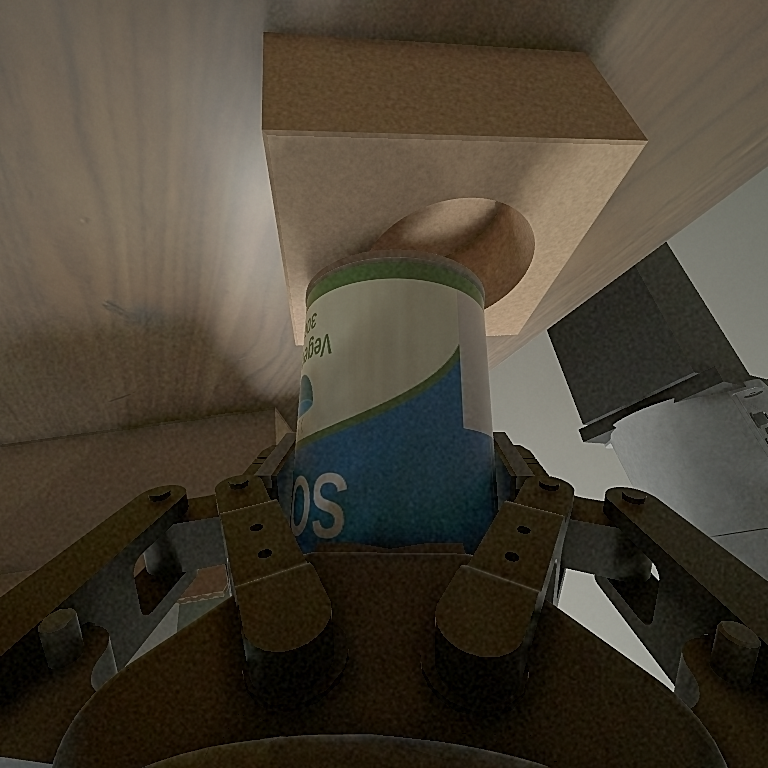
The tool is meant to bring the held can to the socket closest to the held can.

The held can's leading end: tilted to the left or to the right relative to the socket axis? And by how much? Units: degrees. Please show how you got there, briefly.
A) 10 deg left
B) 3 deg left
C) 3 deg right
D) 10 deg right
Leading end at (394, 303)
50 mm back along its center line: (394, 434)
If it were straight, that would be at (416, 425)
The difference has a component of 25.8 px to the left
At about 3.01 px/mm, that's 25.8 / 3.01 = 8.6 mm
Its back end leans asin(8.6 / 50) = 10° that way, so its leading end points to the right
Final answer: D
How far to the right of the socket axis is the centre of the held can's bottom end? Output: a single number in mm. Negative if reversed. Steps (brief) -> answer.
Leading end at (394, 303), socket at (447, 272)
Gap along the axis ≈ 11.4 mm
Pushed straight in, it lands at (390, 280)
Its miss has a component of 56.8 px to the left
Scale that way ≈ 2.58 px/mm
Offset = 56.8 / 2.58 = 22.0 mm
Final answer: -22.0
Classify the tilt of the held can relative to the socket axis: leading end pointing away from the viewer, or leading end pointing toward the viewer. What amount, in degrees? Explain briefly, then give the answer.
If it were straight, the held can would be seen about 52° from end-on
It's seen about 61° from end-on
Its back end leans 61 - 52 = 9° away from the viewer, so its leading end points toward the viewer
Final answer: 9 deg toward
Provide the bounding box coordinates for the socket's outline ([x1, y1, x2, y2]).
[361, 197, 534, 324]
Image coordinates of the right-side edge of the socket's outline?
(534, 250)
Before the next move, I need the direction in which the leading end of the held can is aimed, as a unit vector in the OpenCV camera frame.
[0.01, -0.95, 0.31]
